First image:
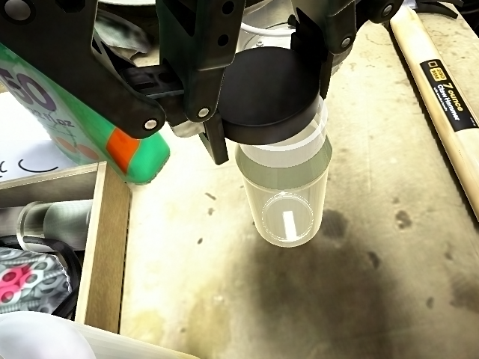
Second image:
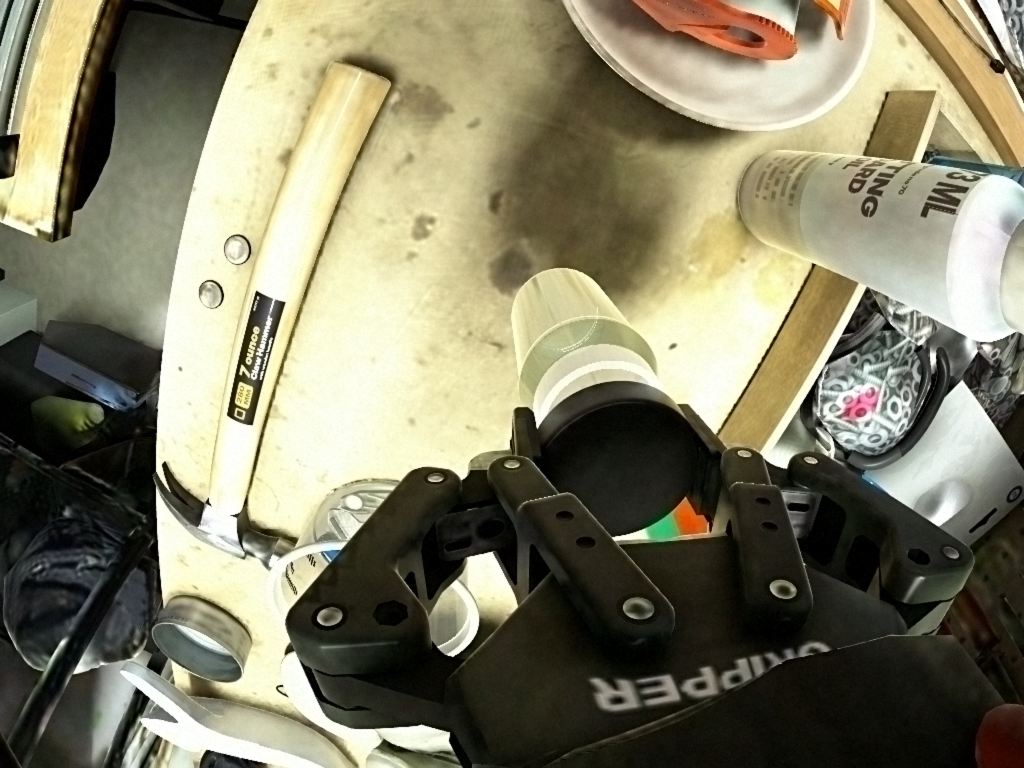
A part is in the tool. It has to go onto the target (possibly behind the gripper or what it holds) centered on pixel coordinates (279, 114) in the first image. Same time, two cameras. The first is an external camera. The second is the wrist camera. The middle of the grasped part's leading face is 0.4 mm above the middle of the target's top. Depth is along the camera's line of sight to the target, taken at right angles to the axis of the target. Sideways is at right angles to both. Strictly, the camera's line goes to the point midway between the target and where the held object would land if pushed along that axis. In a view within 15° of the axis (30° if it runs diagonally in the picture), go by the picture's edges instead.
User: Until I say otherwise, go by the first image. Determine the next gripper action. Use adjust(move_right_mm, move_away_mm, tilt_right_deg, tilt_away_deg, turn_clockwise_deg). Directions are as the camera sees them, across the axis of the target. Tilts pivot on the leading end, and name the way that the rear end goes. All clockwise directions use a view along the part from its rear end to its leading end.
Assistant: adjust(7.2, -8.1, 0, 0, 0)
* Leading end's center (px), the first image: [262, 102]
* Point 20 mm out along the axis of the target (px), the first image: [277, 77]
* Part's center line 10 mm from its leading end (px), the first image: [259, 85]
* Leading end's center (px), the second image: [611, 453]
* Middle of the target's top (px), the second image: [605, 423]
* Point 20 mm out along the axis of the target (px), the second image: [621, 462]
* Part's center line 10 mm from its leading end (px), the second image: [618, 473]
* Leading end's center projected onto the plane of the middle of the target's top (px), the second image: [610, 453]
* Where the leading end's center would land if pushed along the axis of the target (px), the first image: [262, 102]
